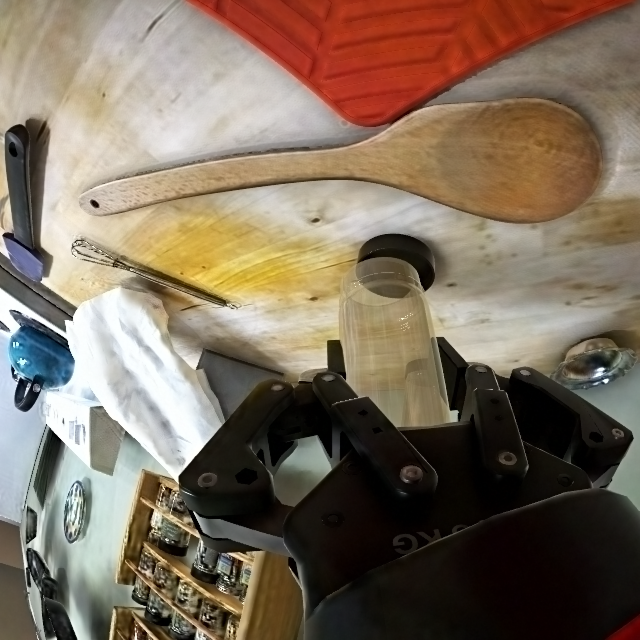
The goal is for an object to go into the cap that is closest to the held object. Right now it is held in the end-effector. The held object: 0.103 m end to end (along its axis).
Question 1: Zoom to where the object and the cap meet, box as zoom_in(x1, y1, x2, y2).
zoom_in(220, 130, 590, 500)
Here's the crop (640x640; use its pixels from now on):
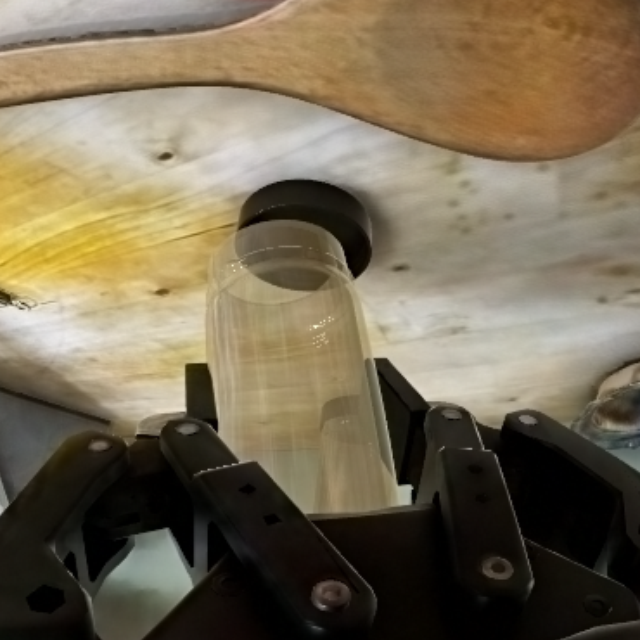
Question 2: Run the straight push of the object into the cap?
Not yet. Swing the object's back end 12 degrees left and 3 degrees farther from the camera, pivoting on its leading end. Shift the object 8.4 mm right and 11.3 mm farther from the camera. Then guide it straight in.
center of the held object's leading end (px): [276, 268]
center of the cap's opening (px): [302, 251]
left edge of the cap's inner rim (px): [236, 245]
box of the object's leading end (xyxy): [207, 219, 344, 308]
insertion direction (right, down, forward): [0.19, -0.85, 0.49]
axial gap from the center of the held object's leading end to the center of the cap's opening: 16.9 mm
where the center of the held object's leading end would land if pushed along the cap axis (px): [280, 228]
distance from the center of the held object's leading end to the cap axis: 14.1 mm
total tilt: 12 degrees
